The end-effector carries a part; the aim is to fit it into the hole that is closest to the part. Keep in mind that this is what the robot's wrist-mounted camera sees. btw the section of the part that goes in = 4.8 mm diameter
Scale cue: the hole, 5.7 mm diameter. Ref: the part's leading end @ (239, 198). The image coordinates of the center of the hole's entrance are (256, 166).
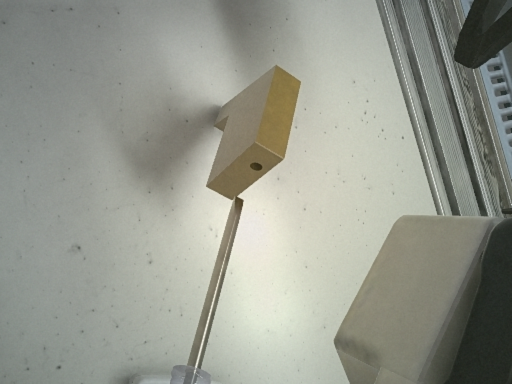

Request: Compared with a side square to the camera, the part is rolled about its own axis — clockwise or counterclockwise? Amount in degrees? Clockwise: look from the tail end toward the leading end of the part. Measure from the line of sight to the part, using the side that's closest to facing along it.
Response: Hard to tell from this view: probably between 45° clockwise and 10° clockwise. I'd look again from closer, or from another side.

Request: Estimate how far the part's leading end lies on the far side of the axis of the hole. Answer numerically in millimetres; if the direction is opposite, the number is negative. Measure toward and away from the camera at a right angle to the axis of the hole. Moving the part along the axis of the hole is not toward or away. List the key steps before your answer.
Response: Leading end at (239, 198), hole at (256, 166)
Gap along the axis ≈ 20.0 mm
Pushed straight in, it lands at (249, 161)
Its miss has a component of 3.1 px towards the camera
Scale that way ≈ 1.41 px/mm
Offset = 3.1 / 1.41 = 2.2 mm
Final answer: -2.2
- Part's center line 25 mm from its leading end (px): (225, 250)
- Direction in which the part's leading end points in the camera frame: [0.20, -0.80, 0.57]
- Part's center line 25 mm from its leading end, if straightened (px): (225, 250)
